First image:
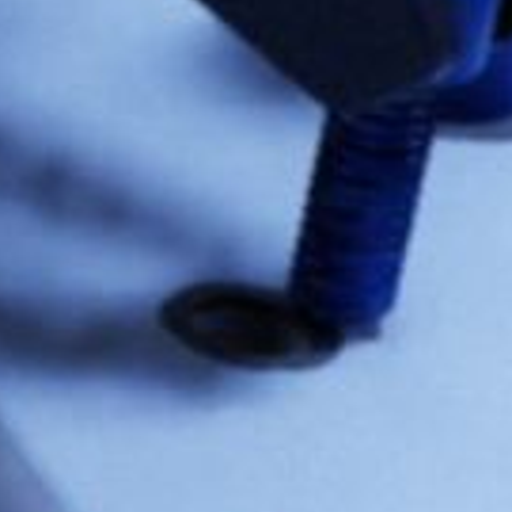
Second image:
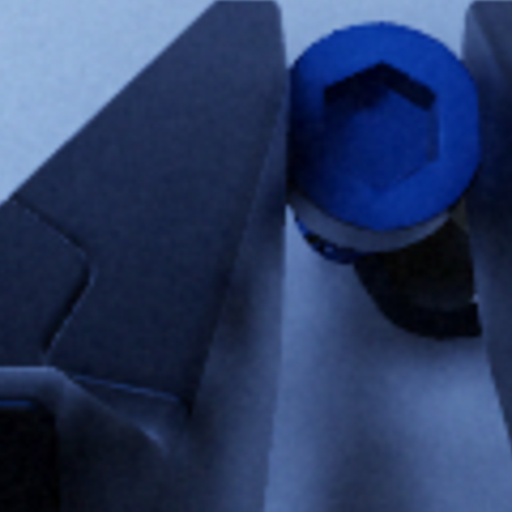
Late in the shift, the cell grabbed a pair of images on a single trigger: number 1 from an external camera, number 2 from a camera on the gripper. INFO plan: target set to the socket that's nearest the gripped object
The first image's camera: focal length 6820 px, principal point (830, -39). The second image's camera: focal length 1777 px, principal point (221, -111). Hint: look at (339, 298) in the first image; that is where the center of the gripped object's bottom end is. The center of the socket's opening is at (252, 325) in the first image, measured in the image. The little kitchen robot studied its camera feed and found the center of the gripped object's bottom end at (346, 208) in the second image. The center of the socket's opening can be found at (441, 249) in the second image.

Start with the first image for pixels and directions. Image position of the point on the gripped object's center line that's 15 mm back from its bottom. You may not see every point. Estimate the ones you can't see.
(381, 114)
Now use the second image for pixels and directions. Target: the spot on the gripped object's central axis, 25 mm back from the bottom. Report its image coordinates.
(376, 135)
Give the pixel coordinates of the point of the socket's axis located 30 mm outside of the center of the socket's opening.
(508, 172)
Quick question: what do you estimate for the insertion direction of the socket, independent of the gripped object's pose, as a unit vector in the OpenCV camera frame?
[-0.01, 0.34, 0.94]
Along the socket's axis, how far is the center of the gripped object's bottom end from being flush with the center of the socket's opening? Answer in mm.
1.1 mm
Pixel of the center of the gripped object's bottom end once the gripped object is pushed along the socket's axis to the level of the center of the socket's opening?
(345, 210)
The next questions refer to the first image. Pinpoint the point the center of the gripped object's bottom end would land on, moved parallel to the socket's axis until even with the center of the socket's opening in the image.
(336, 312)
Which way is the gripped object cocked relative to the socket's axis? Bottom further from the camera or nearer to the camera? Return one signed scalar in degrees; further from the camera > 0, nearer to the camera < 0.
0
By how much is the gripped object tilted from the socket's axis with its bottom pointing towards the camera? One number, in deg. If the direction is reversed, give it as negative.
0
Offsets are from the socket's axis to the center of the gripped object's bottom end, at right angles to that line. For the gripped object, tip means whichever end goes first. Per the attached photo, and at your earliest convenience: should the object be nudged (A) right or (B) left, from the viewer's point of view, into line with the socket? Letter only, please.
B
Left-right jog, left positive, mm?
5.8 mm
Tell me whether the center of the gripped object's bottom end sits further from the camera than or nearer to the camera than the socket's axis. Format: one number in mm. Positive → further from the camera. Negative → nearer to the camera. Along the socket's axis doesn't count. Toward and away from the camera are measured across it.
4.8
